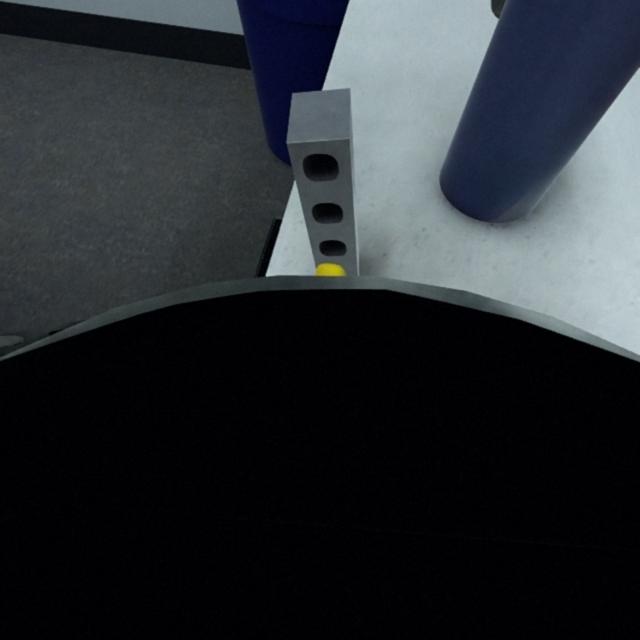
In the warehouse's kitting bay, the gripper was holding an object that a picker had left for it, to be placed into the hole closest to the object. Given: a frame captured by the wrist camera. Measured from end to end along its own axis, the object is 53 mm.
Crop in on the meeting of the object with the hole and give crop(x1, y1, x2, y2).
crop(270, 180, 390, 300)
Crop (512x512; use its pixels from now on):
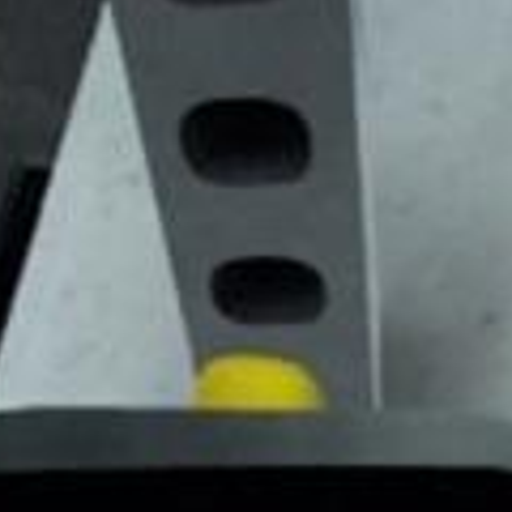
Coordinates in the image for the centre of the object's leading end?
(263, 376)
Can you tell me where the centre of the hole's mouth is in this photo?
(245, 145)
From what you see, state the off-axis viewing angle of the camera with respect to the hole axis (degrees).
48 degrees
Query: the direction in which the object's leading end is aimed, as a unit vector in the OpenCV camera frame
[0.10, -0.92, 0.38]
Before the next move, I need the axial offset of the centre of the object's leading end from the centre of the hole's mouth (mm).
32.0 mm
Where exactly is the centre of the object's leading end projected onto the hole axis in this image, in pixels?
(234, 387)
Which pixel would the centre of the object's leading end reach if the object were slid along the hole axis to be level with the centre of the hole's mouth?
(272, 132)
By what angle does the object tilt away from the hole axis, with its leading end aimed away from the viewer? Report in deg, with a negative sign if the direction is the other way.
-4
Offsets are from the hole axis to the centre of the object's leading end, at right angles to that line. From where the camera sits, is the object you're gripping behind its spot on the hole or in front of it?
In front
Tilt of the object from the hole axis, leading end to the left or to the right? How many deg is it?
right, 3 degrees
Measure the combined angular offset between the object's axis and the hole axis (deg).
5 degrees
